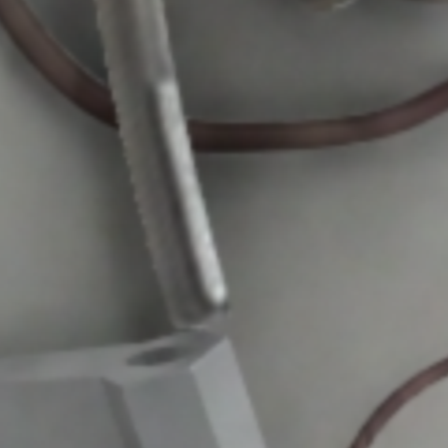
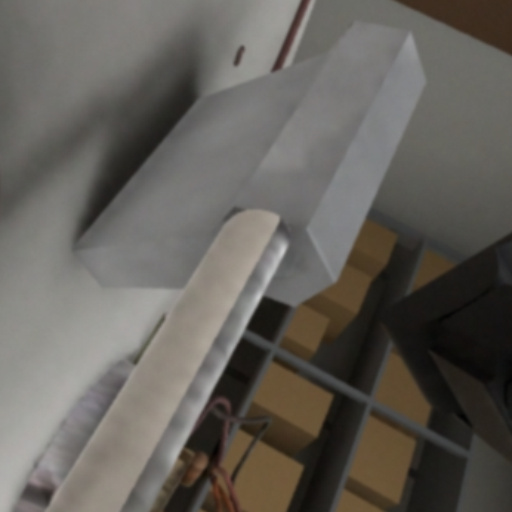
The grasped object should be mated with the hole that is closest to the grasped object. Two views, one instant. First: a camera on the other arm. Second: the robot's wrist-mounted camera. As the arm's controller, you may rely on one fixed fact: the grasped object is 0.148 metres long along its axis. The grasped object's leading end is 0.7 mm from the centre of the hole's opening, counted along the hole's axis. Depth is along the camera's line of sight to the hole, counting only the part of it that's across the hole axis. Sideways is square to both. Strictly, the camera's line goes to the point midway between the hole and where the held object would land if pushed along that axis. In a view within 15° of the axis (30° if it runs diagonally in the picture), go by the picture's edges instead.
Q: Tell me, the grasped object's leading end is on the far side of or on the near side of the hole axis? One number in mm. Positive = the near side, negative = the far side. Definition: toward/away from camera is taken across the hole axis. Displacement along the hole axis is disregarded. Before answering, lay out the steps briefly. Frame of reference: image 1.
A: Image 1: leading end at (203, 328), hole at (160, 355)
Image 2: leading end at (259, 222), hole at (266, 260)
Let g be the gap along the axis, d the offset away from image 1's camera, and s the offset to the right in image 1
s ≈ 7.1 mm
In image 1 it looks 1.7 mm out along the axis: 0.96 g + 0.26 d - 0.01 s = 1.7
In image 2 it looks -3.2 mm across the axis (right is positive): -1.0 d + 0.09 s = -3.2
Solving: g = 0.8 mm, d = 3.8 mm
Answer: -3.8
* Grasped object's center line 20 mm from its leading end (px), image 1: (165, 188)
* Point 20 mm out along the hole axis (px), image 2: (202, 374)
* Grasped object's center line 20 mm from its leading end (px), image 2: (190, 341)
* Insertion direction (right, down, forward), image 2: [0.45, -0.72, 0.53]
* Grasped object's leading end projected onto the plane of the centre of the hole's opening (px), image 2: (261, 218)
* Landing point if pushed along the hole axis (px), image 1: (204, 333)
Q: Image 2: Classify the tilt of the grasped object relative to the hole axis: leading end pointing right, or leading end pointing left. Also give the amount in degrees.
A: Left, 1°
